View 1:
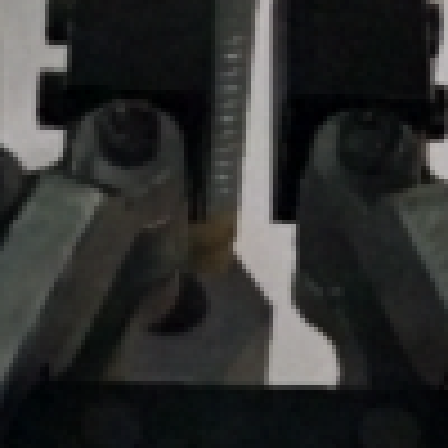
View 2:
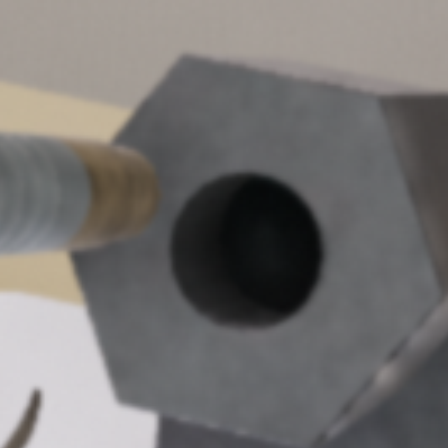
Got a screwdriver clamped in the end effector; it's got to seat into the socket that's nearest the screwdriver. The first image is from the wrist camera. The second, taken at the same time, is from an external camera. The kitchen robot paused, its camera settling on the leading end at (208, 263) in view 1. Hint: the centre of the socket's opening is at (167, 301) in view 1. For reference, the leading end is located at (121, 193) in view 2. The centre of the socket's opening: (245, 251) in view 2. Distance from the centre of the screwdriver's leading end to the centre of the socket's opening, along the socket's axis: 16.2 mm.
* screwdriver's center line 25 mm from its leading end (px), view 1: (215, 162)
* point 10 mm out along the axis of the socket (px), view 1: (168, 264)
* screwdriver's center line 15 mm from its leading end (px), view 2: (50, 193)
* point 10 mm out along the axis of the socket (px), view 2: (211, 261)
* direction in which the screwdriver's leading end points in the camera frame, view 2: [0.15, 0.03, 0.99]
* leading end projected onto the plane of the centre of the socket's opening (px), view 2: (185, 184)
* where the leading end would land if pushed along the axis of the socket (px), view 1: (205, 325)

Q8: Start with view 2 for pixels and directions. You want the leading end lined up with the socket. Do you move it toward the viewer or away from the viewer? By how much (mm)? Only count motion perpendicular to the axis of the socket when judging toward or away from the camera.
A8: toward, 4 mm

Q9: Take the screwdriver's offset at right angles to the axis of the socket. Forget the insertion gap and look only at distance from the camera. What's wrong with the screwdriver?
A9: Too far from the camera.

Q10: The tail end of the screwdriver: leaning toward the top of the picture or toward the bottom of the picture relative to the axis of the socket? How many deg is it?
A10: up, 2.5°

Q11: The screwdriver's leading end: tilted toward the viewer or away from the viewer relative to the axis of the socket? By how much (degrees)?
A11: away, 0.7°

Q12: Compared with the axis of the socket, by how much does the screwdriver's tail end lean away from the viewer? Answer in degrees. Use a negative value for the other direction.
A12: -0.7

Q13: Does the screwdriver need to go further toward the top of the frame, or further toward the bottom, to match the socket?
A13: Further toward the bottom

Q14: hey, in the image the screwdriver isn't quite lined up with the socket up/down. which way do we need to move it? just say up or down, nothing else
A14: down

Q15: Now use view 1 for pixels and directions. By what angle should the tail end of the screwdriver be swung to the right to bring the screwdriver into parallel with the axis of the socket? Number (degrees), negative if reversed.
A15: -0.4
